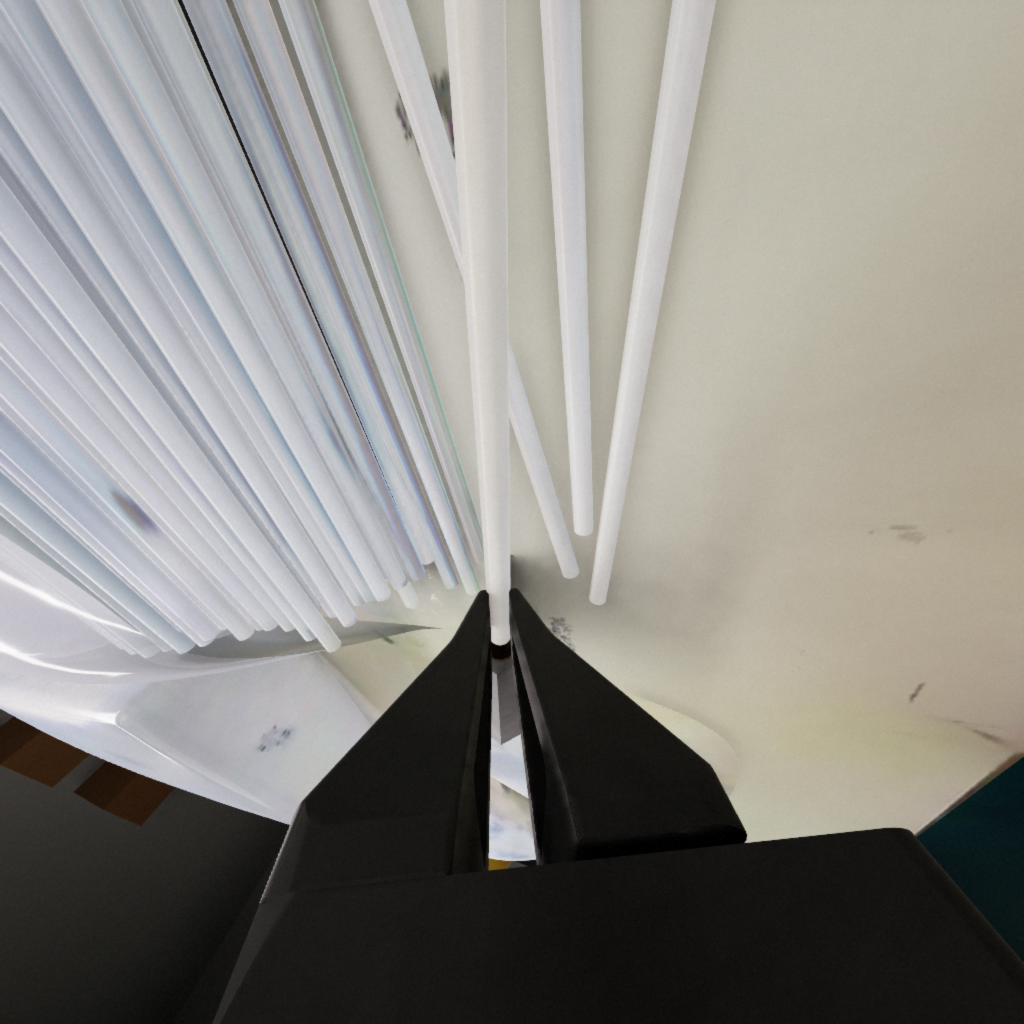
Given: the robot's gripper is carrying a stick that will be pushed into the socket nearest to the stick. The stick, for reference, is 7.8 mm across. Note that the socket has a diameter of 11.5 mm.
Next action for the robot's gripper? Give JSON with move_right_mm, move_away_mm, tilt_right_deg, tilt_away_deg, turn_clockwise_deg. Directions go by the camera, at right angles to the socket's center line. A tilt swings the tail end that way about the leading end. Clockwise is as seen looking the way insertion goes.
{"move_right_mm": -0.2, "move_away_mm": -1.6, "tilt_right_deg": 0, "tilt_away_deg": 1, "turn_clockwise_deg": 0}
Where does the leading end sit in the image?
(500, 636)
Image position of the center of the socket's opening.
(500, 645)
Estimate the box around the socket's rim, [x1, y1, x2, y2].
[484, 631, 515, 659]
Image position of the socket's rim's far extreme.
(499, 631)
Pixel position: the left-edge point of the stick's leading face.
(489, 637)
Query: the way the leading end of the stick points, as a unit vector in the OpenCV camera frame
[0.00, 0.80, 0.60]
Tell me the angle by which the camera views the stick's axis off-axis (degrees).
33°
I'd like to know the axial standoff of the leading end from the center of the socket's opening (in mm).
3.1 mm
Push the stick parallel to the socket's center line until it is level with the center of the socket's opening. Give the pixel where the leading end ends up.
(500, 641)
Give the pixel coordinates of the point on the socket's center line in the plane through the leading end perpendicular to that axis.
(499, 640)
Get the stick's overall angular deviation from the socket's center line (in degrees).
1°
